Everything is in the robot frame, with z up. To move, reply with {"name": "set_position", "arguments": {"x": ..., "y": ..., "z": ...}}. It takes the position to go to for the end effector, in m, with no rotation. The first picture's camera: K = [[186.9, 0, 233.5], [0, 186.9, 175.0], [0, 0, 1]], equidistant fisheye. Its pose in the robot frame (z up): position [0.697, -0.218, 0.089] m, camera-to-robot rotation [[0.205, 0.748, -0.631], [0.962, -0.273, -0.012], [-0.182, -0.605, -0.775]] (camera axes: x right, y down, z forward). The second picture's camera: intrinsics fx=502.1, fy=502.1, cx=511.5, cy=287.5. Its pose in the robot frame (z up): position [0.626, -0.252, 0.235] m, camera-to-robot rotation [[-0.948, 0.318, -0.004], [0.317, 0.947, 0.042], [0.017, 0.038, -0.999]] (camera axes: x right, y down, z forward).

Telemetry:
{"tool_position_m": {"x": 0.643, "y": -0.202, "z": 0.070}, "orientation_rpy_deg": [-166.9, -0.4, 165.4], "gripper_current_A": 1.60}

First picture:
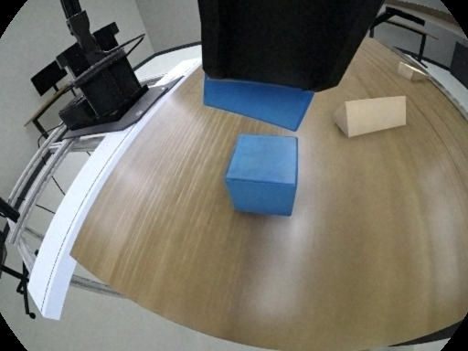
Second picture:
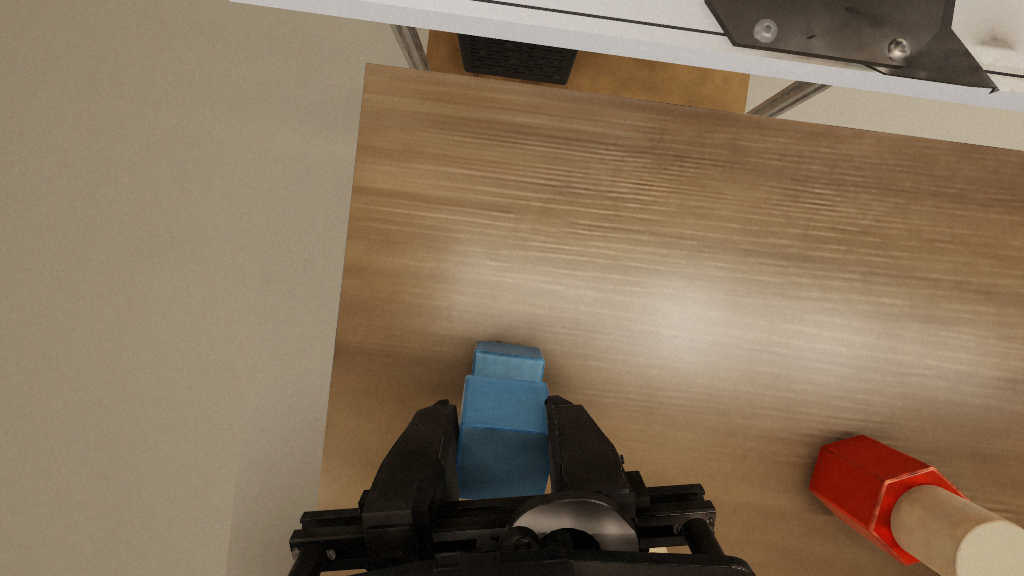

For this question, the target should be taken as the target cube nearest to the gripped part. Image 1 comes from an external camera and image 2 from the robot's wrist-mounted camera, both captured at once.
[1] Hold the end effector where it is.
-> {"name": "set_position", "arguments": {"x": 0.643, "y": -0.202, "z": 0.070}}
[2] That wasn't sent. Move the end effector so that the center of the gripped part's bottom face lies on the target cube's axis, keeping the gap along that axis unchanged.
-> {"name": "set_position", "arguments": {"x": 0.642, "y": -0.201, "z": 0.070}}
